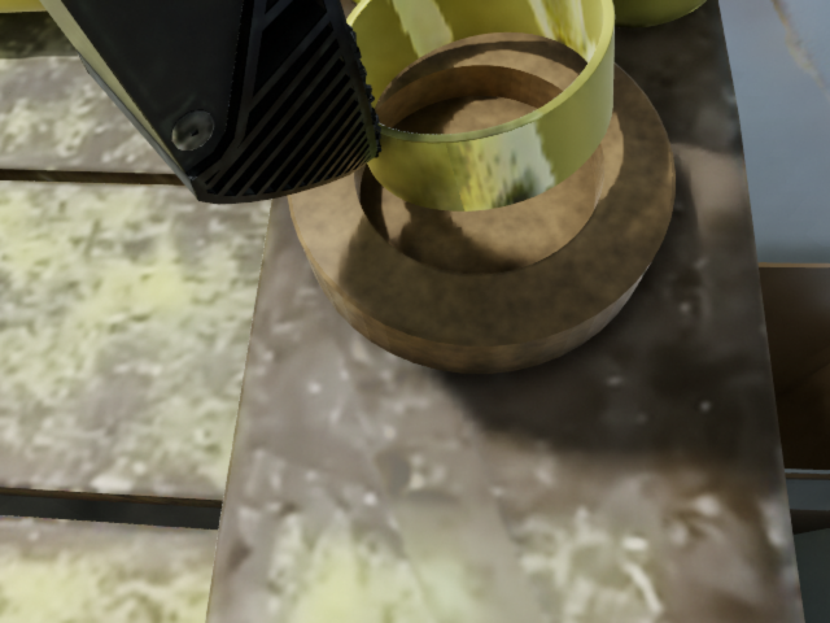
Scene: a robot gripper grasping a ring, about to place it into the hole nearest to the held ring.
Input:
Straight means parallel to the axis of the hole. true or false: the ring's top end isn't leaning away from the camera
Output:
false
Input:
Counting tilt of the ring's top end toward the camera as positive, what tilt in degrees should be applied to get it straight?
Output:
7°
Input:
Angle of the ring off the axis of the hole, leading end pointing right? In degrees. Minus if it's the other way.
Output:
11
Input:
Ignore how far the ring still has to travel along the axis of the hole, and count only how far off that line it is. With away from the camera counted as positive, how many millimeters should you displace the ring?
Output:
-7 mm
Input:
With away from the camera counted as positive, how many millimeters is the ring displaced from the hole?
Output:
7 mm
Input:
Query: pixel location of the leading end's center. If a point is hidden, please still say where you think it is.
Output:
[482, 114]
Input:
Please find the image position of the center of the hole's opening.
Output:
[478, 162]
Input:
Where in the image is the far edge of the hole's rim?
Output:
[484, 63]
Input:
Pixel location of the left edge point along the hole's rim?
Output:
[354, 156]
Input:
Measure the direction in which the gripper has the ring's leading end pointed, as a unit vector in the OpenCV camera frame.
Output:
[0.23, 0.49, 0.84]
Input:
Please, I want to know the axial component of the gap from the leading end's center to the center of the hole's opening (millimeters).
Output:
6 mm
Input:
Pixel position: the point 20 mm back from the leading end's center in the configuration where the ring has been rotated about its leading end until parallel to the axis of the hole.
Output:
[487, 42]
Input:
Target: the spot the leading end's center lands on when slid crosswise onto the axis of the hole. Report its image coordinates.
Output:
[479, 144]
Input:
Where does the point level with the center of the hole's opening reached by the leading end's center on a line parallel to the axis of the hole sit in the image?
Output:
[481, 133]
